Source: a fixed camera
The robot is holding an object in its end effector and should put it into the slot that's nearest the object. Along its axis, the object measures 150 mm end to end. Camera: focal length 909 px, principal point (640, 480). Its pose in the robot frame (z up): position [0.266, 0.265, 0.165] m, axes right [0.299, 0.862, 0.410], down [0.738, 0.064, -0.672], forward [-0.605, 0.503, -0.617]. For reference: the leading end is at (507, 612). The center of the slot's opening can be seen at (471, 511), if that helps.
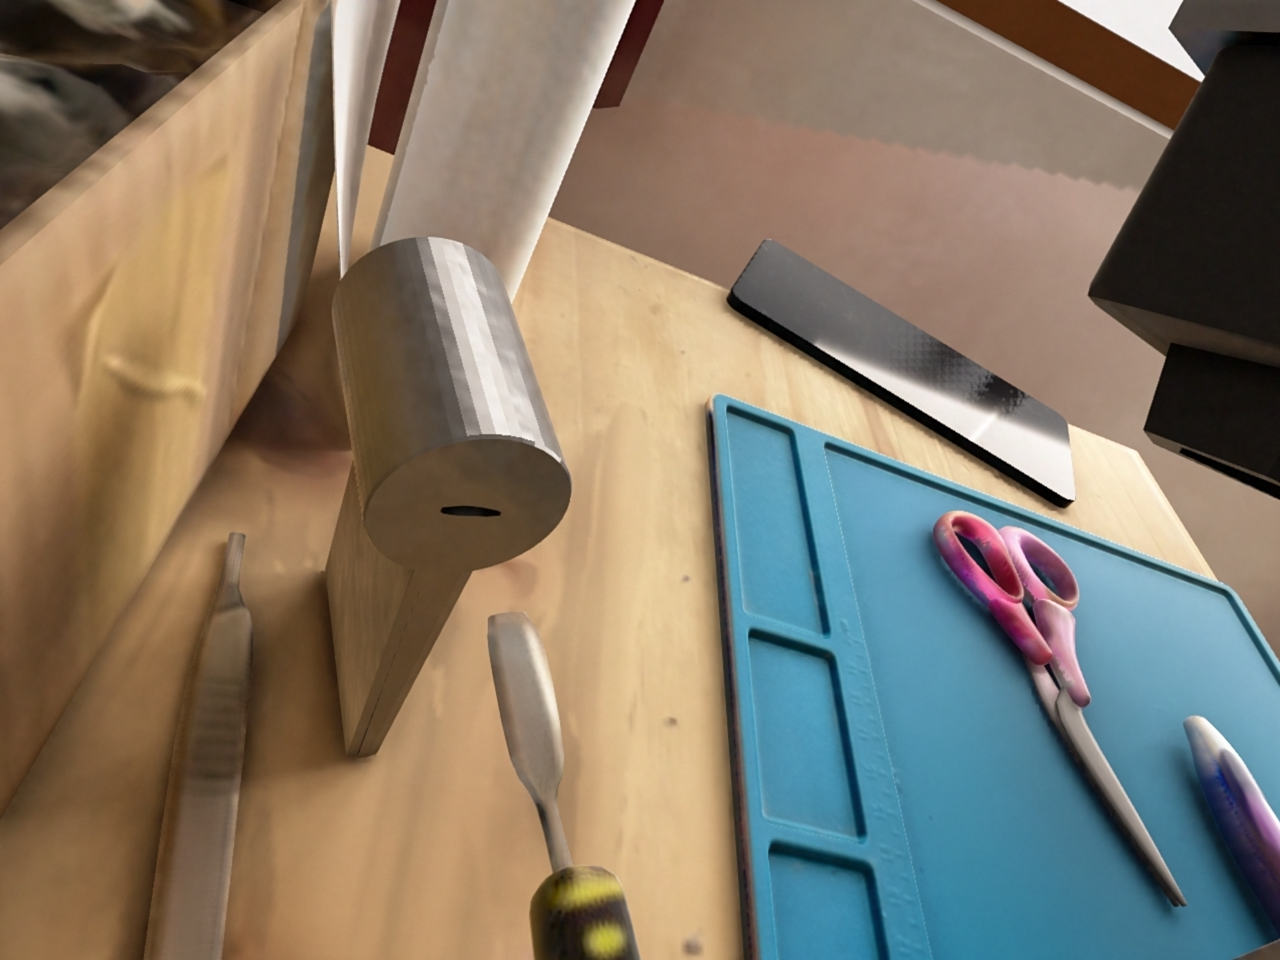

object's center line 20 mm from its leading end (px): (540, 747)
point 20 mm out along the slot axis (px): (501, 629)
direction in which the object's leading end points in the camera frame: [-0.29, -0.74, 0.60]
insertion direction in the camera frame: [-0.30, -0.74, 0.61]
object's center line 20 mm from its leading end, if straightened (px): (541, 747)

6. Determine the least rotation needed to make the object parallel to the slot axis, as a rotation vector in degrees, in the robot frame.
[0, 0, 0]

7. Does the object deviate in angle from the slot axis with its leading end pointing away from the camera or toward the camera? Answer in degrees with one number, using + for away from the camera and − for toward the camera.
0

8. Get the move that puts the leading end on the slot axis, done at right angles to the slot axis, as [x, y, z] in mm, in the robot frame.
[0.0, -3.3, 3.6]

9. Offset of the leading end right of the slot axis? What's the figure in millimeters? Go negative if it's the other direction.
1.3

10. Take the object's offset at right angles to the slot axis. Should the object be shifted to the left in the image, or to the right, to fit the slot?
It should be shifted to the left.

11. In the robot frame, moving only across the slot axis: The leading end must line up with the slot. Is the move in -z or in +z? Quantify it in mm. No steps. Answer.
3.6 mm +z

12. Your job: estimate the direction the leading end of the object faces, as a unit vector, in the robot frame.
[-1.00, 0.01, 0.01]

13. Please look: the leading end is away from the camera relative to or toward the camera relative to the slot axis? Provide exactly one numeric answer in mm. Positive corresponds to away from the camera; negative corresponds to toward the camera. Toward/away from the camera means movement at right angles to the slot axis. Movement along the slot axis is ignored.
4.7
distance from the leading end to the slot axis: 4.9 mm
